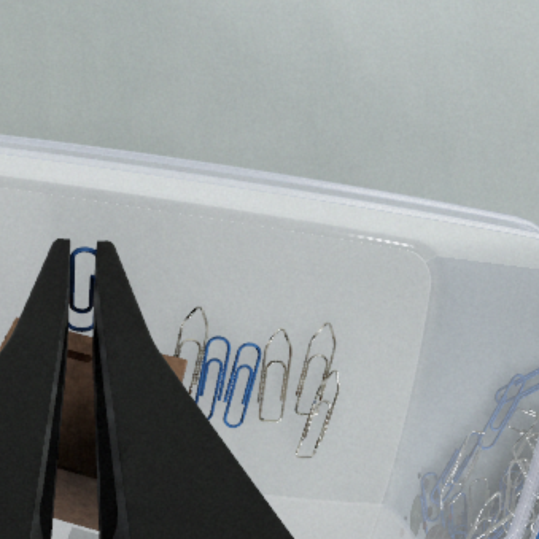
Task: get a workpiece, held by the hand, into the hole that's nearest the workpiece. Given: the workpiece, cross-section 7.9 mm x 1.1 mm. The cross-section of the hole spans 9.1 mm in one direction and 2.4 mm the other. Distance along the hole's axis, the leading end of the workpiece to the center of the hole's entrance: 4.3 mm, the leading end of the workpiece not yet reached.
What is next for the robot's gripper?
Tilt the workpiece's rear end 4 deg farther from the camera, pivoting on its leading end. Twist it 14 deg clockwise, as seen from its rear end. Shift the workpiece 0.0015 m left and 0.0039 m closer to the camera. Then push it straight in.
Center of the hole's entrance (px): [73, 354]
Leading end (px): [80, 331]
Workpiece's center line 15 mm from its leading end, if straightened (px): [82, 286]
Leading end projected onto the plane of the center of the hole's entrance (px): [80, 342]
